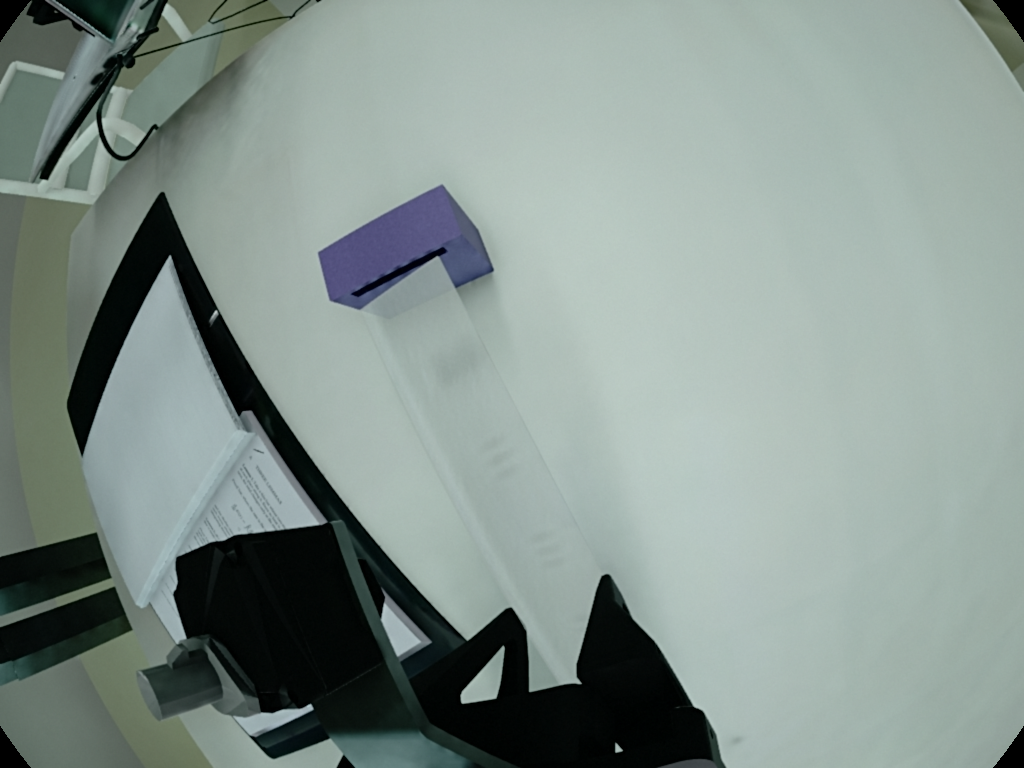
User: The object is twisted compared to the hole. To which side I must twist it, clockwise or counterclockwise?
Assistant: Clockwise
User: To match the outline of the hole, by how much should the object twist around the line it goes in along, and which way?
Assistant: Clockwise, 4°.
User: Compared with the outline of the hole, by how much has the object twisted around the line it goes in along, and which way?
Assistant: Anticlockwise, 4°.
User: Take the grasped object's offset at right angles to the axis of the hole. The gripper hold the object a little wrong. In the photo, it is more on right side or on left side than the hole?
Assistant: Left side
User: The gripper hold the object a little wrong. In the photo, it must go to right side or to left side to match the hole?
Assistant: Right side
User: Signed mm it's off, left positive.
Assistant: 1.8 mm
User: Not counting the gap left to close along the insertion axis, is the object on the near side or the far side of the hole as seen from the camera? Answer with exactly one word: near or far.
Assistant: near
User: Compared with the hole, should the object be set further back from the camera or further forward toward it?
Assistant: Further back
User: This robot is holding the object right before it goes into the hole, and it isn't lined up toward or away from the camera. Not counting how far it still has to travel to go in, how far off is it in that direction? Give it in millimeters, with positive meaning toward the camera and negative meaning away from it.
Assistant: +5.9 mm
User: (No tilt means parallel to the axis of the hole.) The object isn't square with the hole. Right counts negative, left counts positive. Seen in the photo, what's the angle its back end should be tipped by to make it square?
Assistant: 7°
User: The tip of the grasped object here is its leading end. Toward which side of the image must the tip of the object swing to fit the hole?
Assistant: Right
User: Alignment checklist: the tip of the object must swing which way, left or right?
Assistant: right
